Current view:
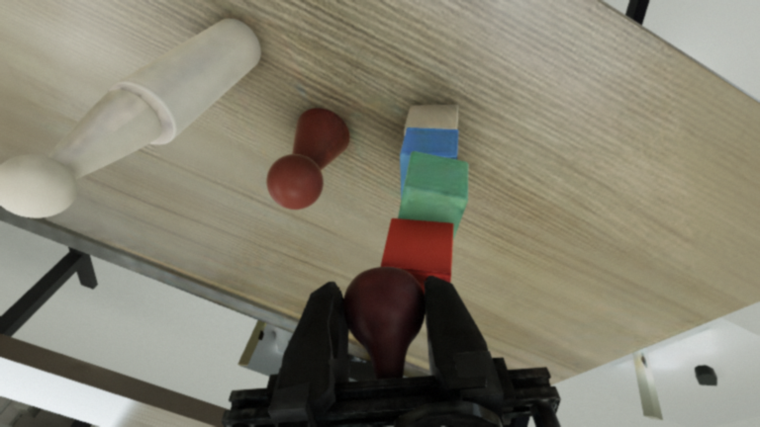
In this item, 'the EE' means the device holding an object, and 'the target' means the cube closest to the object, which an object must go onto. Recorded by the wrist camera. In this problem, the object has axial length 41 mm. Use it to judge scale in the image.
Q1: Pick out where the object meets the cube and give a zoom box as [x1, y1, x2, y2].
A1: [210, 187, 450, 427]
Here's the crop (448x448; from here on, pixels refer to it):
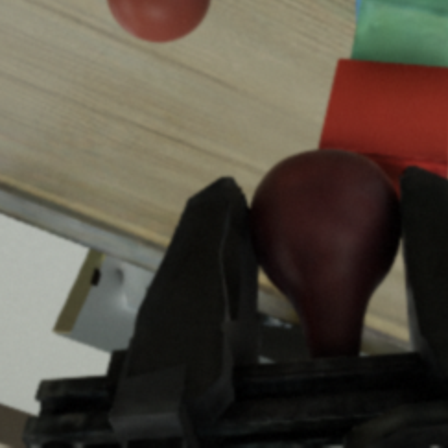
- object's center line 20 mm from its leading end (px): [328, 269]
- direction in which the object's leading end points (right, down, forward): [-0.05, -0.69, 0.72]
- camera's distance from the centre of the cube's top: 16.4 cm
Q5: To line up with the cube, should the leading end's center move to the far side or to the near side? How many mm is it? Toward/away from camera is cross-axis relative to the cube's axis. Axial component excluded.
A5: 6.9 mm to the far side
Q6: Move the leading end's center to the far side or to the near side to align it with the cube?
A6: far side
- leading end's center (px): [323, 186]
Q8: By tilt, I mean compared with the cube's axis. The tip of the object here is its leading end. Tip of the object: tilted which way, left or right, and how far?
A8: 13° to the left
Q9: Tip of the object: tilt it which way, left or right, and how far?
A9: 13° to the right
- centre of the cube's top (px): [383, 193]
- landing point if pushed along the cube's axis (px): [327, 165]
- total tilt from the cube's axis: 13°
